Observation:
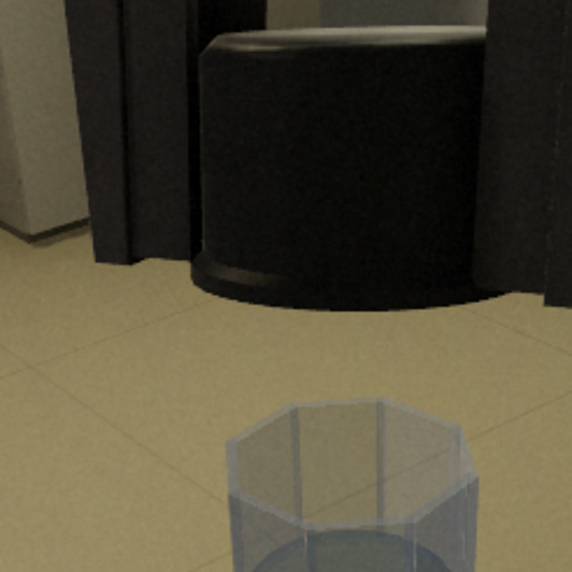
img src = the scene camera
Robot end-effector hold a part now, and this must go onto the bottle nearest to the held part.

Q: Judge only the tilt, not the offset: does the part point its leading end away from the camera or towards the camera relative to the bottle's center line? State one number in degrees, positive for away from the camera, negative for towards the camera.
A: -12

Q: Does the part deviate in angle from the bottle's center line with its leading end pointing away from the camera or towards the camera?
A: Towards

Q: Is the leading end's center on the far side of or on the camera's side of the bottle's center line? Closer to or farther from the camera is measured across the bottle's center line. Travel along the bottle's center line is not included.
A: Far side

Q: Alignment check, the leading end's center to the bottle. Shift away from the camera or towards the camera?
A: Towards

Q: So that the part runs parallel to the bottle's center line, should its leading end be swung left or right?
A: Right

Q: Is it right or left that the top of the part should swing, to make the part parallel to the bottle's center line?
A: Left

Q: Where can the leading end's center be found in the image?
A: [357, 273]

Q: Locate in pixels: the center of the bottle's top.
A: [348, 457]

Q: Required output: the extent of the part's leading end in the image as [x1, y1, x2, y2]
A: [192, 243, 527, 311]

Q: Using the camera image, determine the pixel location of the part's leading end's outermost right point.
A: [528, 272]

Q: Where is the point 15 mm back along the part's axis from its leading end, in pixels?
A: [359, 137]

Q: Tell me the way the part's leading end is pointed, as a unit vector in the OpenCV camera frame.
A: [0.03, 0.94, 0.35]

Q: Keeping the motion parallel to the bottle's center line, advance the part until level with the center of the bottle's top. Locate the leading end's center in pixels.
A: [361, 440]

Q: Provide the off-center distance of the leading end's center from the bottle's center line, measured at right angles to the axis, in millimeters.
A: 4
